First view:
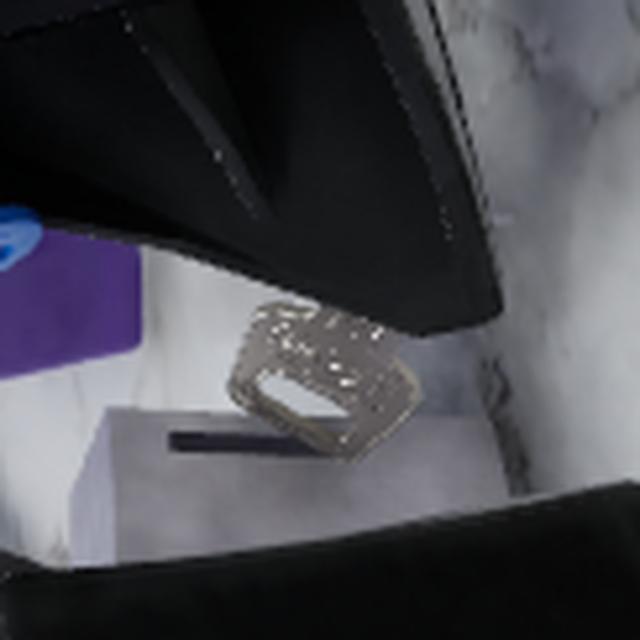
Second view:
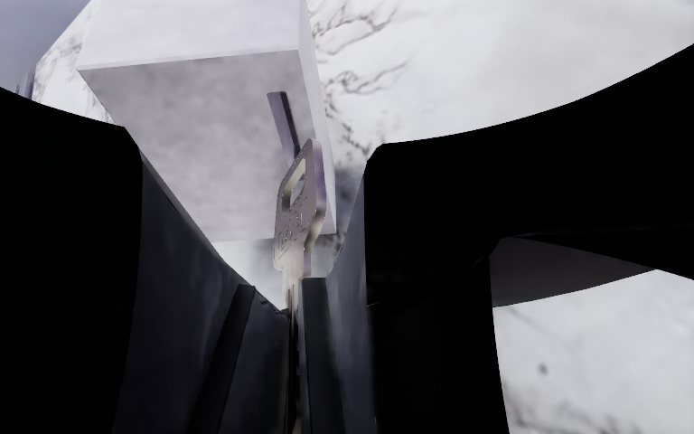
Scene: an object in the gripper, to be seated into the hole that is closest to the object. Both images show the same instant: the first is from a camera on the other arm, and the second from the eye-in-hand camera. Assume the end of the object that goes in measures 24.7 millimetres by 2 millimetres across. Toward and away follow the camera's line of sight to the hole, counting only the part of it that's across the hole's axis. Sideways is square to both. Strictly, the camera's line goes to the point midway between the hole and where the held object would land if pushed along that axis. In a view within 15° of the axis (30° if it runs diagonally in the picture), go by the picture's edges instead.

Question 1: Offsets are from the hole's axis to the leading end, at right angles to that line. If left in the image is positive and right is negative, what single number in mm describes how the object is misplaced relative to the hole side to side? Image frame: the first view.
-2.8 mm
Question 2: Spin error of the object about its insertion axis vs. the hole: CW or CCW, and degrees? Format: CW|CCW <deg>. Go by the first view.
CW 29
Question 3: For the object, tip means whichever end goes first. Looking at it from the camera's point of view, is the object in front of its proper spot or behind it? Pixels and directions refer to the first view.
behind
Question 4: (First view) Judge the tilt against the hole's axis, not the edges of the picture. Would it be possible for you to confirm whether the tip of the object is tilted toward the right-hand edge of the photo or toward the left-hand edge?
It is tilted toward the left-hand edge.
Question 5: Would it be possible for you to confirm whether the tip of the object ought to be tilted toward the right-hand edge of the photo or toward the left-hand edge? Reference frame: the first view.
It ought to be tilted toward the right-hand edge.
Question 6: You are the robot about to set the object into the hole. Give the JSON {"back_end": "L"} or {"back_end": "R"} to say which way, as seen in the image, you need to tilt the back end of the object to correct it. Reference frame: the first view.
{"back_end": "L"}
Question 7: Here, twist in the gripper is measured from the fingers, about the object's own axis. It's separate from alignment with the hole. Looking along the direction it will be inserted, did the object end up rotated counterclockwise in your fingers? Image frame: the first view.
No
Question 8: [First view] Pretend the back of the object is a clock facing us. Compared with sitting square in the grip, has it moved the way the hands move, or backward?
It has moved the way the hands move, 20°.
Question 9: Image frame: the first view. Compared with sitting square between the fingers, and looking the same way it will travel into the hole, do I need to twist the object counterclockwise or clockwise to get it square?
counterclockwise
